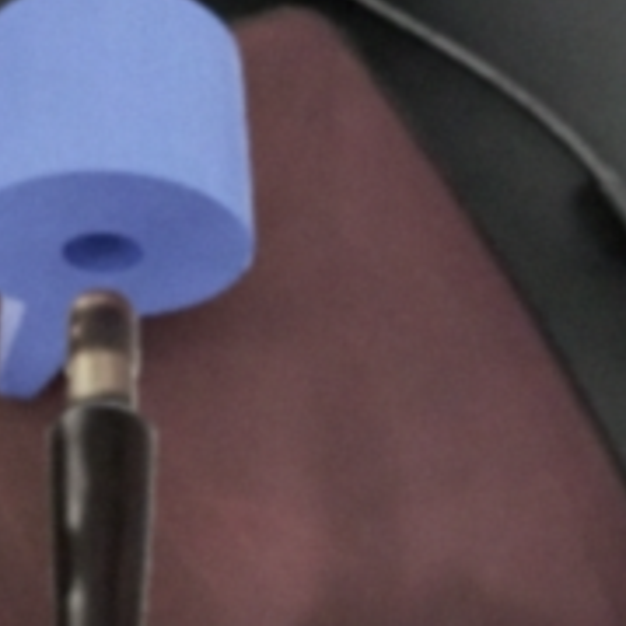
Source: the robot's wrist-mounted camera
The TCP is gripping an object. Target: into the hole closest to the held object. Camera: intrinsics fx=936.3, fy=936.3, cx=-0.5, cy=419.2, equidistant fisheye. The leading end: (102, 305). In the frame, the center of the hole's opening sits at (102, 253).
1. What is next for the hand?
Swing the object's back end 10° away from the camera, pivoting on its leading end. Shift the object 3.9 mm away from the camera. Then slide it straight in.
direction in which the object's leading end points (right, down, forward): [0.07, -0.88, 0.47]
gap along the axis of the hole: 11.7 mm
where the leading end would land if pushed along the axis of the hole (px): (103, 242)
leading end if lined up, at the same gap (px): (101, 315)
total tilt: 10°
